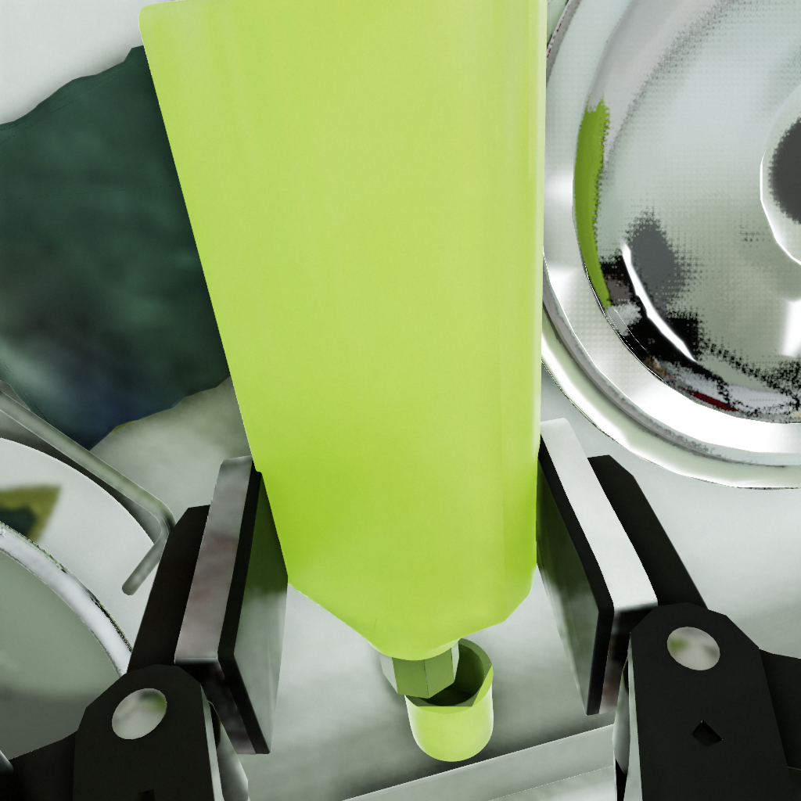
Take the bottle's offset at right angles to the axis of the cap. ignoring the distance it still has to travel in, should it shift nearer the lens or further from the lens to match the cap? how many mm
further from the lens, 8.5 mm

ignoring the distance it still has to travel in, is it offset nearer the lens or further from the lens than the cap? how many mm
nearer the lens, 8.5 mm

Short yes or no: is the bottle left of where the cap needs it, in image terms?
Yes

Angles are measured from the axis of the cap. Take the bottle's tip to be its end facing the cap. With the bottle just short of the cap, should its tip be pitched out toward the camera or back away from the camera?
Out toward the camera
